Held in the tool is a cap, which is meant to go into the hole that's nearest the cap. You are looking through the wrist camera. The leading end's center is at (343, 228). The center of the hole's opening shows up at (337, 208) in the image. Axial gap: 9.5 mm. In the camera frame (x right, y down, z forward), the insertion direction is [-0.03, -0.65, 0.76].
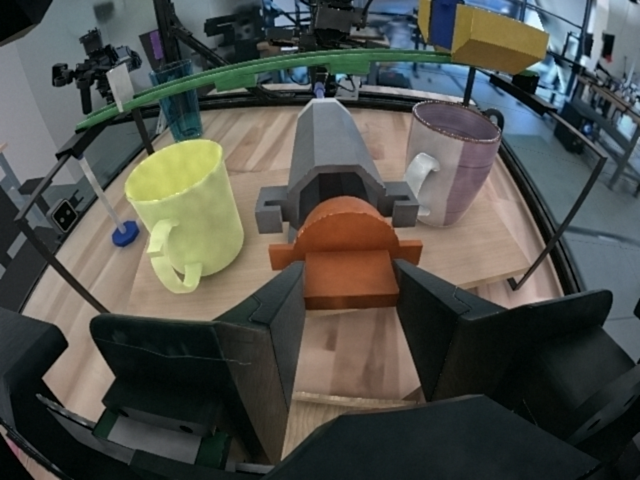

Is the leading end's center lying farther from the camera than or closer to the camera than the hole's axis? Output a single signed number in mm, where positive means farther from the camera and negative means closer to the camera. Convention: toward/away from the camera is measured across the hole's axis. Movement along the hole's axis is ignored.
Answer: +5.7
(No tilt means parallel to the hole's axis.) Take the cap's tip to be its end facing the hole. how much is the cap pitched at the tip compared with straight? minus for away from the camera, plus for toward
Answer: -3°
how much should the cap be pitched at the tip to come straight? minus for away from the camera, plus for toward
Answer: +3°
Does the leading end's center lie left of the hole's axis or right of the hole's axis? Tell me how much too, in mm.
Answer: 1.6 mm right
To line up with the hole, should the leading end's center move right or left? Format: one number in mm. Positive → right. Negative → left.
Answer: -1.6
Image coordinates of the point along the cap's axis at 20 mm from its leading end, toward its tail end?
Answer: (346, 255)
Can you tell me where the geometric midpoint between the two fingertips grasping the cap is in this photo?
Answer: (348, 274)
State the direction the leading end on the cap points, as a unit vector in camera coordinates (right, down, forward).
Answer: [0.00, -0.60, 0.80]
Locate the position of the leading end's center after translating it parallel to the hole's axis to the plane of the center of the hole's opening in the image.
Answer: (341, 217)
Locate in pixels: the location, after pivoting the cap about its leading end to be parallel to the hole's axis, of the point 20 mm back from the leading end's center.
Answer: (347, 257)
